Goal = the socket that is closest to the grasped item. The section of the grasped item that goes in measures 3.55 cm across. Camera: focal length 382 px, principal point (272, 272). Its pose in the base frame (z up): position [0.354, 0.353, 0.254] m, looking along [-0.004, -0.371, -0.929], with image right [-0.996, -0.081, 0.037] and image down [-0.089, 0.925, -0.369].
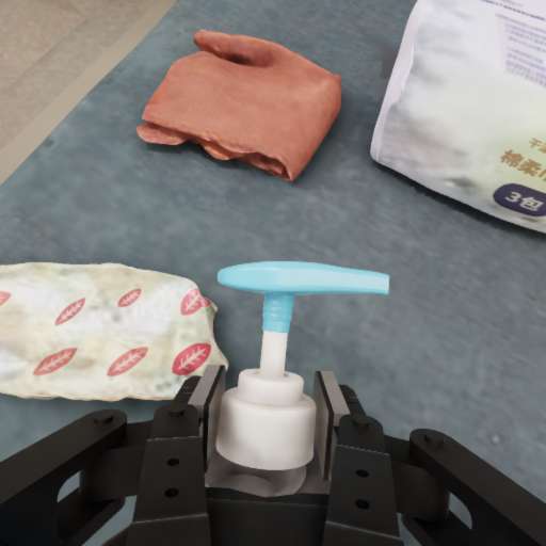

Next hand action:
Tilt the grasped item's back end 15° toward the camera, pivoting on its leading end. Shift the grasped item 6.0 mm left. Then push it straight in.

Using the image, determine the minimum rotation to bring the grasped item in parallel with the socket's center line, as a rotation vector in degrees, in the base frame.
[-15, 0, 0]

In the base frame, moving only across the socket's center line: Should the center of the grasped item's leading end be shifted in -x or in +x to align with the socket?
+x

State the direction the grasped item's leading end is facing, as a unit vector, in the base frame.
[0.01, 0.95, -0.30]

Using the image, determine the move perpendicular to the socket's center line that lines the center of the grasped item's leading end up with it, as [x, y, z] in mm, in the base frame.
[6.0, 0.2, 0.3]
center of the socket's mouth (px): (247, 461)
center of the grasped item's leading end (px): (264, 448)
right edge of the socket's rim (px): (296, 465)
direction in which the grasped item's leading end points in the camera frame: [-0.10, 0.99, -0.08]
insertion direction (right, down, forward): [-0.09, 0.98, 0.18]
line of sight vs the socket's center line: 53°
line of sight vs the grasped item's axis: 70°
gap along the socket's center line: 5.5 mm
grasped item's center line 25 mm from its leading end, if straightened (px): (270, 385)
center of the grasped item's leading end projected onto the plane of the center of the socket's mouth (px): (263, 461)
